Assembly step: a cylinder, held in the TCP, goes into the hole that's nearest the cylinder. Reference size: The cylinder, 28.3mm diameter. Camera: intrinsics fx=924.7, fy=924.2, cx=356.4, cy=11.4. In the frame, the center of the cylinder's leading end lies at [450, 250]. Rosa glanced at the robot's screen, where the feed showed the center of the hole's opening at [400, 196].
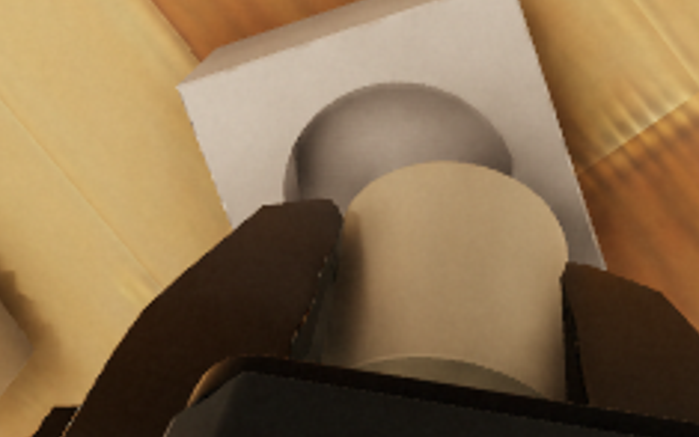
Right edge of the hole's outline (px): [519, 203]
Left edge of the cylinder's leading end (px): [338, 240]
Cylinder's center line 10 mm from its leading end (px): [446, 310]
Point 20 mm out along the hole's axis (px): [392, 261]
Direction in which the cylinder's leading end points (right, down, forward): [0.14, -0.47, 0.87]
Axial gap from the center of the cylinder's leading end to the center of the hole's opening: 12.0 mm
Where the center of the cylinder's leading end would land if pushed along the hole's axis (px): [449, 212]
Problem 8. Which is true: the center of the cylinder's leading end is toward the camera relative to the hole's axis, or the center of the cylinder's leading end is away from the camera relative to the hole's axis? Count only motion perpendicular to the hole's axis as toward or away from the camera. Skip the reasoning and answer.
Away
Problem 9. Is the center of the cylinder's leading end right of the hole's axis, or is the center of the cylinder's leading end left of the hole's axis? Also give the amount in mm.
Right, 6.9 mm
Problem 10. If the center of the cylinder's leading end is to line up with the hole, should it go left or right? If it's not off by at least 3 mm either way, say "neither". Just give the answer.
Left
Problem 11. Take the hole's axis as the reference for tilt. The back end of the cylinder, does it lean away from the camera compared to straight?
Yes
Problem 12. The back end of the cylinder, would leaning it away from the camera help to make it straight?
No
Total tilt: 18°
